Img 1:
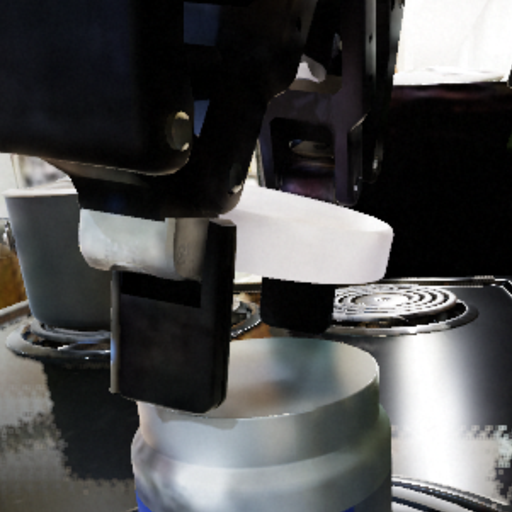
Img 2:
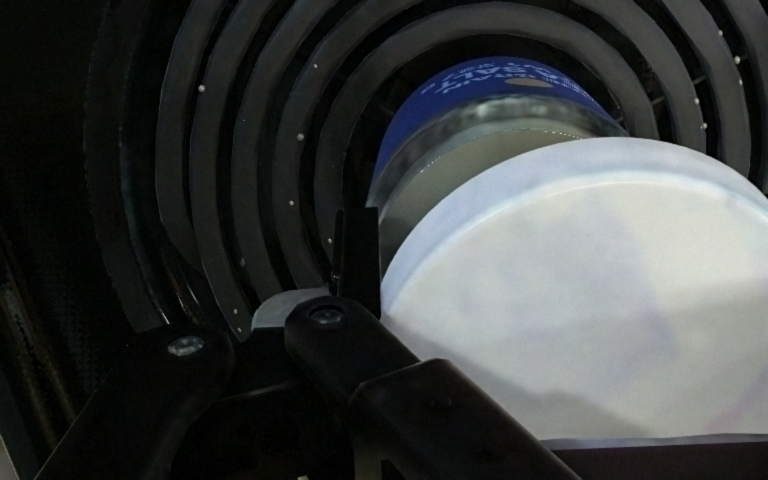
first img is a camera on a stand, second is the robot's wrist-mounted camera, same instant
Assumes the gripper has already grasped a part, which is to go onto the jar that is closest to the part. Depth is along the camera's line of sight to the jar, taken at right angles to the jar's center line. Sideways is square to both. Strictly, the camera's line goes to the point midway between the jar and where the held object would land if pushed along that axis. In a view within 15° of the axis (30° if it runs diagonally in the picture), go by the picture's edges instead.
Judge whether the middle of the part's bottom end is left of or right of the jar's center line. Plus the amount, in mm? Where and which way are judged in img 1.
Right, 0.4 mm

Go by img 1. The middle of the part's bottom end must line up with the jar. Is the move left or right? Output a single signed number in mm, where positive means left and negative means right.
+0.4

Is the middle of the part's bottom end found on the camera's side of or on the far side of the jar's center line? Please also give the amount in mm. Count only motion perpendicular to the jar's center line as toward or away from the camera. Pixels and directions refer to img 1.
Far side, 6.7 mm

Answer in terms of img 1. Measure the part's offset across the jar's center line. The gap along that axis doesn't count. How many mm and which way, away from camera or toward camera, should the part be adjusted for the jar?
6.7 mm toward the camera.

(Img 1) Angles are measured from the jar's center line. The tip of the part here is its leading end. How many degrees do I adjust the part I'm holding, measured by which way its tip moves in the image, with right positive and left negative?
14°
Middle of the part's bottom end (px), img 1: (251, 245)
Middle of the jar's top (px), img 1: (260, 369)
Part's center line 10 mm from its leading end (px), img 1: (257, 203)
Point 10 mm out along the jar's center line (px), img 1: (257, 329)
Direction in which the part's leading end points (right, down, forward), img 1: [-0.21, 0.93, 0.31]
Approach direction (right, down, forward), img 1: [0.03, 0.95, 0.32]
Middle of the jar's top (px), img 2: (523, 282)
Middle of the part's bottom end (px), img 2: (581, 328)
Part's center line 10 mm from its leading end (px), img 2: (596, 368)
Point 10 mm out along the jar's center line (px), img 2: (528, 300)
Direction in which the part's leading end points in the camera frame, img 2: [-0.03, -0.51, 0.86]
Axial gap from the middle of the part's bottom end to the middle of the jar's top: 29.1 mm
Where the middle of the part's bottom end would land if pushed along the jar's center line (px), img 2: (556, 268)
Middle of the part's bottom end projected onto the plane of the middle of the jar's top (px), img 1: (261, 360)

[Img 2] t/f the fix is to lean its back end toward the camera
true
